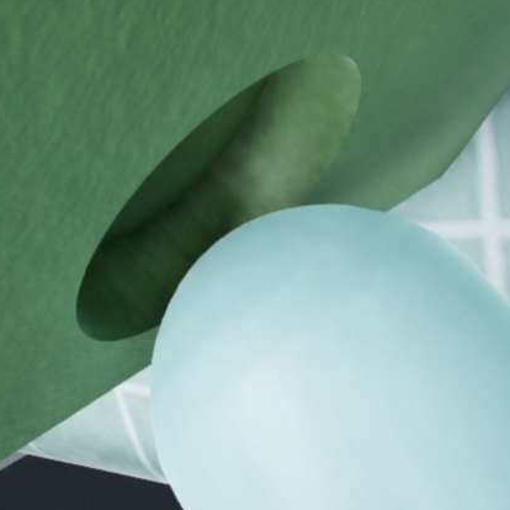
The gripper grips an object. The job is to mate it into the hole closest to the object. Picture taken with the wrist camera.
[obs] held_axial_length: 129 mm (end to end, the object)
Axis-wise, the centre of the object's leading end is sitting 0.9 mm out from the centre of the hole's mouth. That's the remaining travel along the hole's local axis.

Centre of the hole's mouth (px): [229, 207]
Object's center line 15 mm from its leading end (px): [326, 379]
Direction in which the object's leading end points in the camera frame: [-0.62, -0.76, 0.20]
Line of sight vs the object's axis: 76°
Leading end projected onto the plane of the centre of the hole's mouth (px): [214, 238]
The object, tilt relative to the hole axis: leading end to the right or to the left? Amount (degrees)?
6° right
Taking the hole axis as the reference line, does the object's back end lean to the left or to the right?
Left
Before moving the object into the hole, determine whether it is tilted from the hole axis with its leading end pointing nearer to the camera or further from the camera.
Nearer
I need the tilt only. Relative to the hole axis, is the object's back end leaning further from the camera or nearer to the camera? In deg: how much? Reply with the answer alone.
4° further
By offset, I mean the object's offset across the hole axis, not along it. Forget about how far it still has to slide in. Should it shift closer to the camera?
Yes
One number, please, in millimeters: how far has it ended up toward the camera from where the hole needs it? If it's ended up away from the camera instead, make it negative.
-3 mm
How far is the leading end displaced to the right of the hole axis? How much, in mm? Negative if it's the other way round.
-3
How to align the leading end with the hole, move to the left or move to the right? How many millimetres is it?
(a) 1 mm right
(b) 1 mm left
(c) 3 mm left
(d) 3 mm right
d
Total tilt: 7°
